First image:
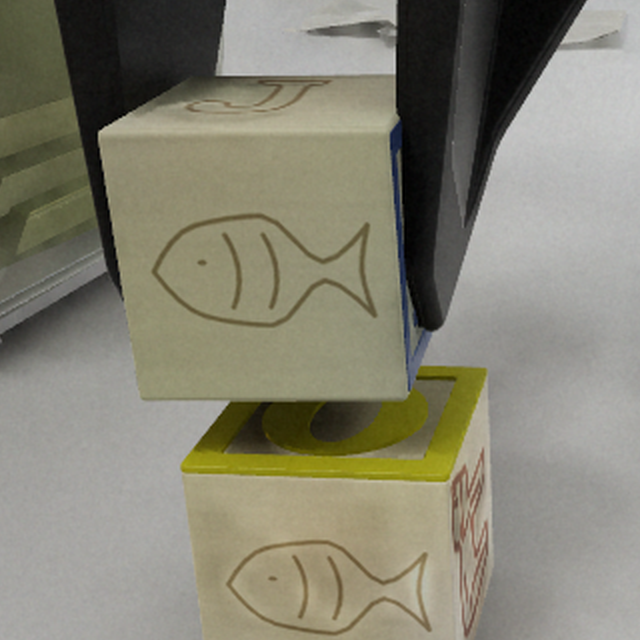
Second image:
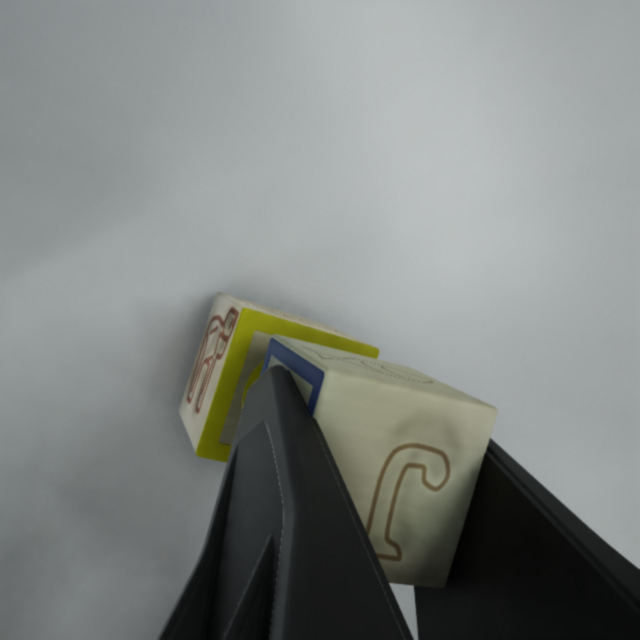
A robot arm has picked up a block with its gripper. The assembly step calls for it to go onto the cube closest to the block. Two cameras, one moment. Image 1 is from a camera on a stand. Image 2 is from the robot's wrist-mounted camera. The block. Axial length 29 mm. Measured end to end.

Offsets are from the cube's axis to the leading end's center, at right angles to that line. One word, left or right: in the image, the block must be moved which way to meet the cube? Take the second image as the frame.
left

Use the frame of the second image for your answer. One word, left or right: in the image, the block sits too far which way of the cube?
right

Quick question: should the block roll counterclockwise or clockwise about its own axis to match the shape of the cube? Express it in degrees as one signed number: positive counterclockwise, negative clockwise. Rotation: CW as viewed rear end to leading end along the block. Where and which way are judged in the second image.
-2

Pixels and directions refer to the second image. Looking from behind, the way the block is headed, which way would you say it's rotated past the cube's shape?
Counterclockwise.

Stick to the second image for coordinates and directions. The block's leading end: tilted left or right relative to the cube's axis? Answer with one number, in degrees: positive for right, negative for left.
-1

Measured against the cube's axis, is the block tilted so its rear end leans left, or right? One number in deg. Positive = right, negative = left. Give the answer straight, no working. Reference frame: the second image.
1

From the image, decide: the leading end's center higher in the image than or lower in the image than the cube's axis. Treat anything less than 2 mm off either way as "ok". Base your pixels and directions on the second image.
lower

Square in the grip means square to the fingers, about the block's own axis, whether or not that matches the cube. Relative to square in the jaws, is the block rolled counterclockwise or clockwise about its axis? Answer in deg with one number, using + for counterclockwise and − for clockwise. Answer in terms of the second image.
0
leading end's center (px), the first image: [304, 350]
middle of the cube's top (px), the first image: [346, 412]
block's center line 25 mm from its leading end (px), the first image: [282, 138]
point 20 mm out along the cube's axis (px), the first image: [333, 248]
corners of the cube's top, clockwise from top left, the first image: [261, 359], [489, 366], [449, 475], [176, 466]
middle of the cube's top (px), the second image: [291, 400]
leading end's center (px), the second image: [322, 425]
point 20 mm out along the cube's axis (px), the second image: [325, 433]
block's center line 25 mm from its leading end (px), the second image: [378, 475]
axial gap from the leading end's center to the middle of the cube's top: 6.9 mm
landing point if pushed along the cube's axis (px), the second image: [311, 415]
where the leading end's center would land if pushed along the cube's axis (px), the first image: [309, 404]
